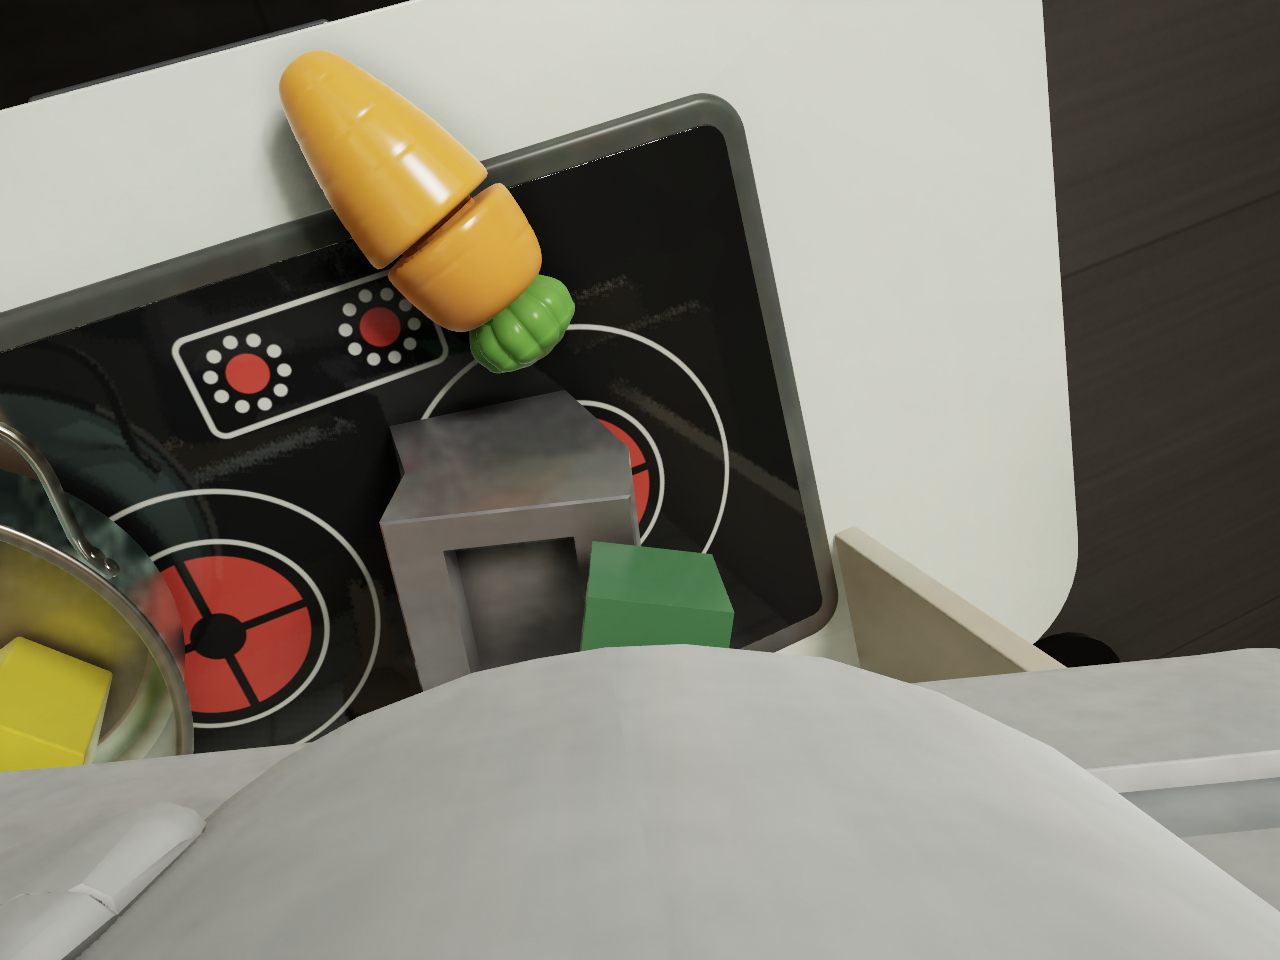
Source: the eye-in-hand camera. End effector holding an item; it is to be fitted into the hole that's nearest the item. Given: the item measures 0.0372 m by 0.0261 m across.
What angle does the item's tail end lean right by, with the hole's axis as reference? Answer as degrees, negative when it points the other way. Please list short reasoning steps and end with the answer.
Leading end at [641, 628]
10 mm back along its center line: [643, 645]
If it were straight, that would be at [643, 654]
The difference has a component of 0.6 px left
At about 4.75 px/mm, that's 0.6 / 4.75 = 0.1 mm
Its tail end leans asin(0.1 / 10) = 1° that way, so its leading end points right
=> -1
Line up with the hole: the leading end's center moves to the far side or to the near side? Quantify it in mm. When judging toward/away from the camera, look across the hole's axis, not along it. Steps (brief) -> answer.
Leading end at [641, 628], hole at [522, 620]
Gap along the axis ≈ 10.4 mm
Pushed straight in, it lands at [640, 603]
Its miss has a component of 23.0 px to the near side
Scale that way ≈ 3.7 px/mm
Offset = 23.0 / 3.7 = 6.2 mm
=> 6.2 mm to the far side
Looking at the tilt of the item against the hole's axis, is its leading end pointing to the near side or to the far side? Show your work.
Leading end at [641, 628]
10 mm back along its center line: [643, 645]
If it were straight, that would be at [643, 654]
The difference has a component of 8.8 px to the near side
At about 4.01 px/mm, that's 8.8 / 4.01 = 2.2 mm
Its tail end leans asin(2.2 / 10) = 13° that way, so its leading end points to the far side
=> Far side
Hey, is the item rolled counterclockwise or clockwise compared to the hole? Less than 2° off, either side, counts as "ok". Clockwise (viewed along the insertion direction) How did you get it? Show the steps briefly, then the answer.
Across its leading end, its midline runs from [582, 622] to [700, 634]
Matched to the hole, that would run from [583, 635] to [700, 621]
So it's rolled about 14° clockwise
=> Clockwise
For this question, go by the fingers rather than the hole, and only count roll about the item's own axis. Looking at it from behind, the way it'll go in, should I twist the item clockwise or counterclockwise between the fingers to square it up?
counterclockwise
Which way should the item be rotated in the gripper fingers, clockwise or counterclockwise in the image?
Counterclockwise
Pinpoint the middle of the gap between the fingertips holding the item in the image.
[639, 718]
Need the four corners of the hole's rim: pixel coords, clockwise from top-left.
[443, 550], [573, 536], [597, 684], [476, 697]
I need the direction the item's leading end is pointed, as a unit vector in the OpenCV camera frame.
[-0.03, -0.20, 0.98]
